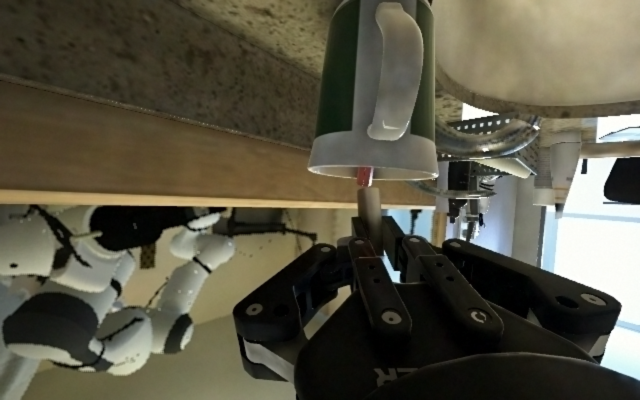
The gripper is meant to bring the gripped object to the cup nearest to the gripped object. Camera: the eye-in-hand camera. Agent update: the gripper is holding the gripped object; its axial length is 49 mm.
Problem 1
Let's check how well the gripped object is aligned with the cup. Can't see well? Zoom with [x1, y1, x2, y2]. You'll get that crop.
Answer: [260, 100, 480, 320]
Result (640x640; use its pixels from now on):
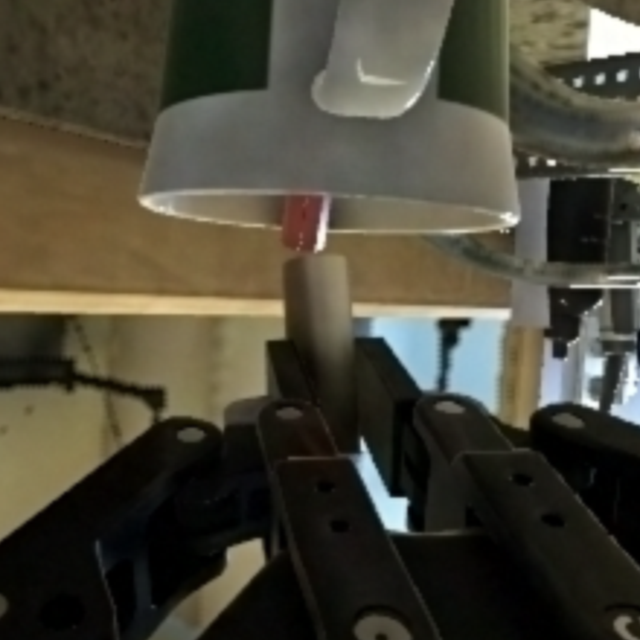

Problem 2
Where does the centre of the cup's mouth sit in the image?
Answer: (318,215)

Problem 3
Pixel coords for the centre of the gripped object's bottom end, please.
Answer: (314,260)

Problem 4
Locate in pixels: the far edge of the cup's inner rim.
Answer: (317,229)

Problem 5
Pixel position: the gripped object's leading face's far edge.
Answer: (314,266)

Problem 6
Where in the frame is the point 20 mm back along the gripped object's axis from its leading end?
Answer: (319,338)

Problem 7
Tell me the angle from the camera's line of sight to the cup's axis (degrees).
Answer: 84

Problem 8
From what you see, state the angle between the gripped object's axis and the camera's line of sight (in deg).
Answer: 78

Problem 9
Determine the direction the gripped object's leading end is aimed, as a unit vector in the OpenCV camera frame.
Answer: [-0.04, -0.98, 0.17]

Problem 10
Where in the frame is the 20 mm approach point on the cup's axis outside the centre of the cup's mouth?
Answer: (312,293)

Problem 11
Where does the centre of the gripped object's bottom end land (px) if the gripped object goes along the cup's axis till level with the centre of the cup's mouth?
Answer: (317,215)

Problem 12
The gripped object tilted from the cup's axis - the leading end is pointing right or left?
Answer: left

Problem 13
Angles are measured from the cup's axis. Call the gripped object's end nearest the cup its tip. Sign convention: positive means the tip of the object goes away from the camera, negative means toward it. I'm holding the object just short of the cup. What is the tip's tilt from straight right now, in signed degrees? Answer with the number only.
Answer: 10
